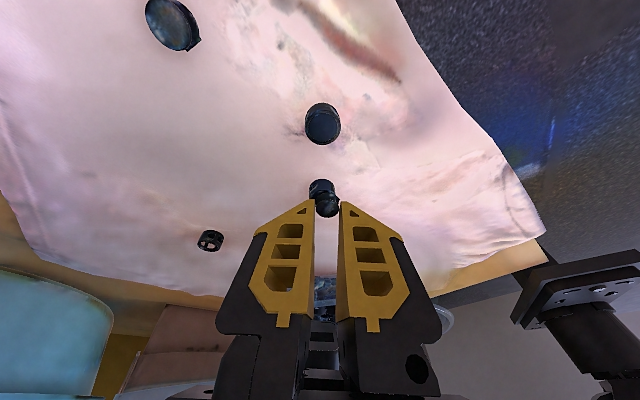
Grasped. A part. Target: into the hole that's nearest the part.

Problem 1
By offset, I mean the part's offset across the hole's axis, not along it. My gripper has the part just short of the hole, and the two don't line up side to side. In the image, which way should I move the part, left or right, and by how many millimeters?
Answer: Left, 3 mm

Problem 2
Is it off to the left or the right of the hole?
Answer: right

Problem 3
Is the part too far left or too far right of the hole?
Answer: right

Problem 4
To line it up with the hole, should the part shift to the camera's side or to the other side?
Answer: the other side
